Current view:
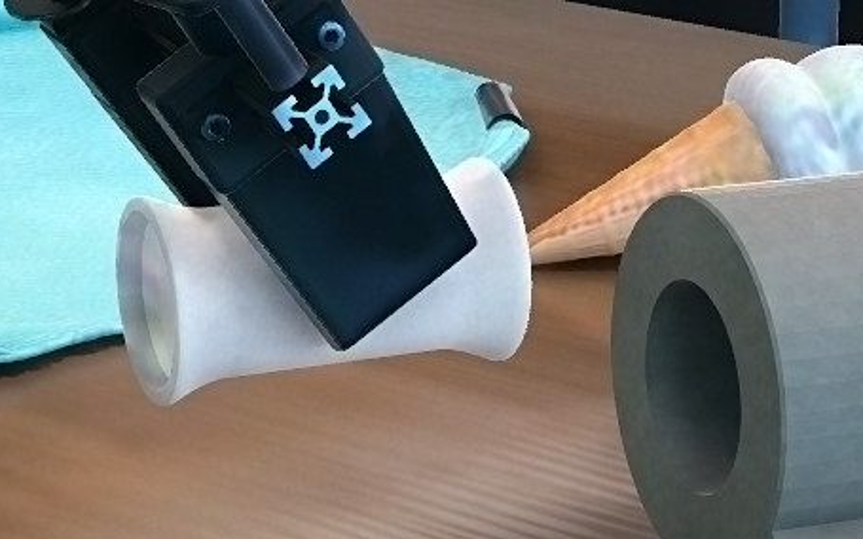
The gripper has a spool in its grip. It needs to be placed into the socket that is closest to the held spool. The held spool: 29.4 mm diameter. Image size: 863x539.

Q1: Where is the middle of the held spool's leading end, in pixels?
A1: (492, 258)
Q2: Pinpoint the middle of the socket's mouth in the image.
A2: (691, 387)
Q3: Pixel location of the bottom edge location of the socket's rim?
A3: (704, 495)
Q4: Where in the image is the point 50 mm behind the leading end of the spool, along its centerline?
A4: (160, 299)
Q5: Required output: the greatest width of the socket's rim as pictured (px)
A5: 217 px
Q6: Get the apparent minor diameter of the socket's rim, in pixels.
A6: 92 px
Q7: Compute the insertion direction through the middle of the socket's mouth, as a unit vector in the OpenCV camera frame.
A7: [0.93, -0.11, 0.36]
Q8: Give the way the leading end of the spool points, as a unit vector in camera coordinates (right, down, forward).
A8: [0.93, -0.13, 0.35]
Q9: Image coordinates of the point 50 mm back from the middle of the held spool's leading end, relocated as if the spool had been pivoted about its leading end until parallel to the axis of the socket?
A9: (161, 294)
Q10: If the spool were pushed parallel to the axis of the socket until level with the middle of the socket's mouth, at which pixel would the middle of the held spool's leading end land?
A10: (685, 237)
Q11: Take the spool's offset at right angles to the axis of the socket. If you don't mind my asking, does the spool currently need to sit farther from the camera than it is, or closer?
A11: farther
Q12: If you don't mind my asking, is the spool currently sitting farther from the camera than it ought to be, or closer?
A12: closer
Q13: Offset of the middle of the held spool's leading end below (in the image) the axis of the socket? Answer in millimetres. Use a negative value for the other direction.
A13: -22.1
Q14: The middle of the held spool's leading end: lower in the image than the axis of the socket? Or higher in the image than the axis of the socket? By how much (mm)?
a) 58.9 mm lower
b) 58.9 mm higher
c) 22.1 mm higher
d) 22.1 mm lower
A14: c
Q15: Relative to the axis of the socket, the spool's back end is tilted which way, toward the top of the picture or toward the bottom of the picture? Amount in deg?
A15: down, 1°
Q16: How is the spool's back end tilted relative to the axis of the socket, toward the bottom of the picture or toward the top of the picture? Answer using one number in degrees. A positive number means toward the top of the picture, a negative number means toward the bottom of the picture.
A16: -1
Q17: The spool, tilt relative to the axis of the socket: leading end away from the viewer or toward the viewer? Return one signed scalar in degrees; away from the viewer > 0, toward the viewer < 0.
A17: -1
